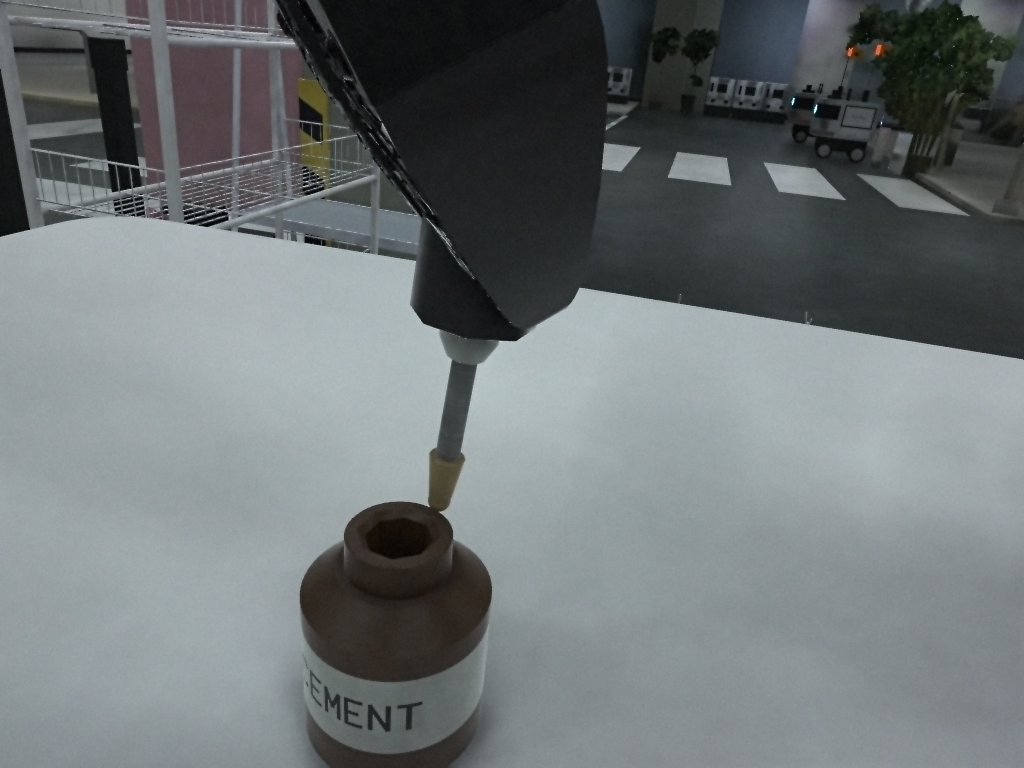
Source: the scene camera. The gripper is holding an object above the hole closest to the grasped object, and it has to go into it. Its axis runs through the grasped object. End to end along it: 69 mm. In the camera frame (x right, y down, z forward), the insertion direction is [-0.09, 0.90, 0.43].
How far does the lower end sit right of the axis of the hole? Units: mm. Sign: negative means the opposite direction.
7.7
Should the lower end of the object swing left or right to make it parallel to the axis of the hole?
right
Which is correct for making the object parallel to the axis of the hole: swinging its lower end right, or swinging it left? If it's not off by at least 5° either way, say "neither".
right
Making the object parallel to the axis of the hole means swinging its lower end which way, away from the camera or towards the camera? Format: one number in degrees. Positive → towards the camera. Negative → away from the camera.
-1
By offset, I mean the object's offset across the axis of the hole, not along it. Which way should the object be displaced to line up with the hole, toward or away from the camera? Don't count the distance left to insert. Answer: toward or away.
toward
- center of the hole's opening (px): [399, 531]
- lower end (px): [437, 509]
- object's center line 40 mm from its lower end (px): [469, 334]
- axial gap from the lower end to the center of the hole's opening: 1.5 mm
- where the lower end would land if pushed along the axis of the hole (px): [437, 515]
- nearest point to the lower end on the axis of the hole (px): [399, 525]
